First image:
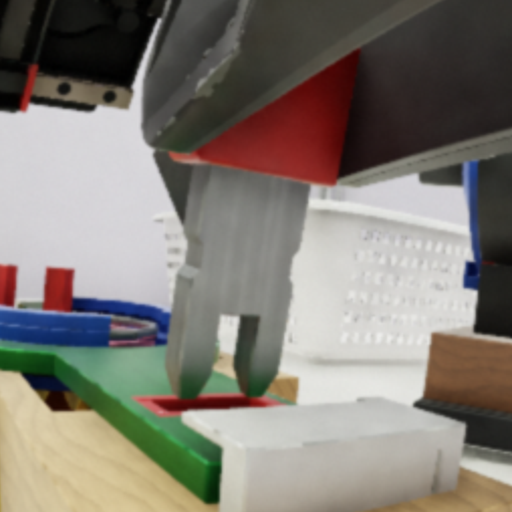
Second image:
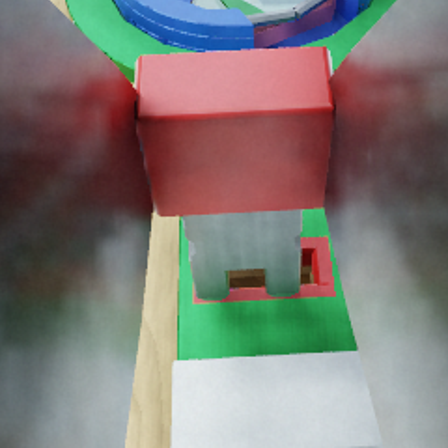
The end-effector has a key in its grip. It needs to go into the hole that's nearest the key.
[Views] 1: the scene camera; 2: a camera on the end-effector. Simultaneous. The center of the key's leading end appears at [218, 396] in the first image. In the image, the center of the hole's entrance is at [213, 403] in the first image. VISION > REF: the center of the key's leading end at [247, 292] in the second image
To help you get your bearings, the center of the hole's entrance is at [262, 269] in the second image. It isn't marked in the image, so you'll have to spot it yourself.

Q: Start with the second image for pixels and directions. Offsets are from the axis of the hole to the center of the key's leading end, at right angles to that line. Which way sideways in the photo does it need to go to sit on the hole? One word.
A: right

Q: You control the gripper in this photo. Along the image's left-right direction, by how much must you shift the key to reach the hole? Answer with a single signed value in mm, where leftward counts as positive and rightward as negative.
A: -2.6 mm

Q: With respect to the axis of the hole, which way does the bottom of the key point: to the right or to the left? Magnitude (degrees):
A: 0 degrees

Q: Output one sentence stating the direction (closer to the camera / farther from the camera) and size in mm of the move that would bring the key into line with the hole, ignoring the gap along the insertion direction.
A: Move it 6.0 mm farther from the camera.

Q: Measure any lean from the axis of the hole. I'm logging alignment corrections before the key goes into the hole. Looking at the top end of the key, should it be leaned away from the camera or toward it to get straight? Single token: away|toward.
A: away

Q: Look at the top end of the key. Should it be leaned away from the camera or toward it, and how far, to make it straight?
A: Away from the camera, 7 degrees
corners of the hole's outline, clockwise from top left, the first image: [152, 400], [251, 396], [272, 405], [169, 411]
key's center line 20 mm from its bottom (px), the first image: [240, 256]
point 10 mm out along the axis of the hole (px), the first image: [218, 338]
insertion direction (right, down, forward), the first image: [-0.10, 0.99, 0.11]
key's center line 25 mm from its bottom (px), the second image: [242, 209]
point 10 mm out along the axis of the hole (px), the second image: [260, 232]
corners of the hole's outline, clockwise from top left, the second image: [209, 256], [313, 250], [316, 282], [209, 288]
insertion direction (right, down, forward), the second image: [0.03, 0.68, 0.74]
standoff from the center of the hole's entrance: 2.5 mm
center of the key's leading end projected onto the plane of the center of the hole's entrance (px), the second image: [248, 301]
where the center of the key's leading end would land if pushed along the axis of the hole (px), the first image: [217, 413]

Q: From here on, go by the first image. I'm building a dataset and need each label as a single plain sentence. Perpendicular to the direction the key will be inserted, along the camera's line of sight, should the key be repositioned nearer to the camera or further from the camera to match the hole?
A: It should be repositioned further from the camera.

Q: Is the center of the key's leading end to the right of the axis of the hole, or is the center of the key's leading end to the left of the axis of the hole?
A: right

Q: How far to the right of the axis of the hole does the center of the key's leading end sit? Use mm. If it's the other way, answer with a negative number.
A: 0.7
